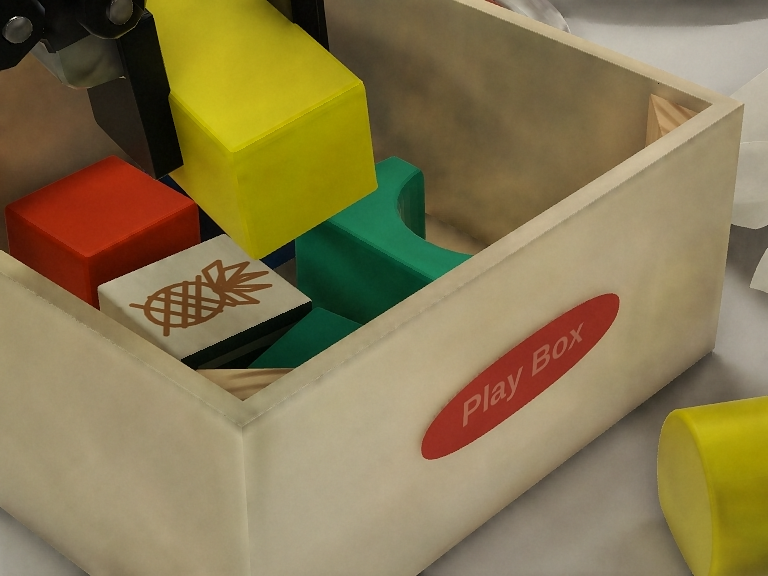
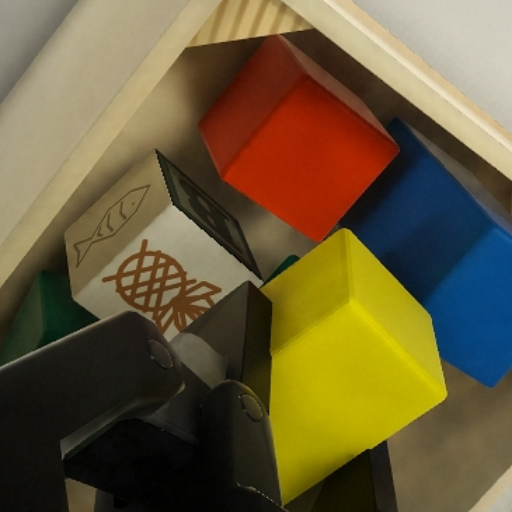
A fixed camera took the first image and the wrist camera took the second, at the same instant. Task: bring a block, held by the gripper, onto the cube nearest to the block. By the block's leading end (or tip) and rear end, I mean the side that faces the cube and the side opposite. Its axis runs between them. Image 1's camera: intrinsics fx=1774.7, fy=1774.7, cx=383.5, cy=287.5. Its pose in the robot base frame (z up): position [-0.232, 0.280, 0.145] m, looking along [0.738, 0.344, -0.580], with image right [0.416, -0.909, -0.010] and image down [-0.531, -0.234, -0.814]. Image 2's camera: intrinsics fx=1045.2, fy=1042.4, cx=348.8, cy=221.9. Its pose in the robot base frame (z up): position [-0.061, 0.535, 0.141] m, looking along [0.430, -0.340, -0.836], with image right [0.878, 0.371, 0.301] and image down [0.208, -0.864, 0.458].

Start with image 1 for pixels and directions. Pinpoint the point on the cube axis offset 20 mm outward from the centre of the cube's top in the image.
(196, 204)
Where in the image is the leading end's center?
(227, 138)
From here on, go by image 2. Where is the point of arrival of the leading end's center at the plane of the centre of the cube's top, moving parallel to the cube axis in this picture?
(251, 295)
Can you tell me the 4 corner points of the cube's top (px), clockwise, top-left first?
(67, 299), (173, 202), (268, 284), (169, 373)
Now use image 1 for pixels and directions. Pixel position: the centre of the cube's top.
(203, 291)
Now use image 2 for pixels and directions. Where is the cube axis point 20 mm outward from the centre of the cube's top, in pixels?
(186, 342)
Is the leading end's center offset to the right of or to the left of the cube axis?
Right
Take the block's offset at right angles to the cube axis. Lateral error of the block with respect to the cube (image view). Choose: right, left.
Right
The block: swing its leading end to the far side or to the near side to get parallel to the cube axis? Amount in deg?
Near side, 6°
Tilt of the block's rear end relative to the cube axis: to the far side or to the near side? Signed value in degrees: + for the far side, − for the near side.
-6
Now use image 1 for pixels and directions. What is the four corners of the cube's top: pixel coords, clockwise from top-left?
(93, 284), (226, 229), (315, 299), (178, 360)
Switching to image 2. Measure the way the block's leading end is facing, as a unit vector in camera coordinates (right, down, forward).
[-0.06, -0.45, 0.89]
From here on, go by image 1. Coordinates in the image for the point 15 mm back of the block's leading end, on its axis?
(218, 81)
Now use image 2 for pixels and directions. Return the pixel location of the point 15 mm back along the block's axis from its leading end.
(276, 398)
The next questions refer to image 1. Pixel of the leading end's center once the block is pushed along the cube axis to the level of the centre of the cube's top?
(235, 241)
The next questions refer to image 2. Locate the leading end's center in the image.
(276, 354)
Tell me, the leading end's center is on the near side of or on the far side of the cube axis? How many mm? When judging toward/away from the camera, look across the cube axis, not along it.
Far side, 8.3 mm
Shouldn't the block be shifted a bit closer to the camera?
Yes
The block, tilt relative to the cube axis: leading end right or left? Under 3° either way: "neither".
Right
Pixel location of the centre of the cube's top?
(171, 291)
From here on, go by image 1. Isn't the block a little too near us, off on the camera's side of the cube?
No
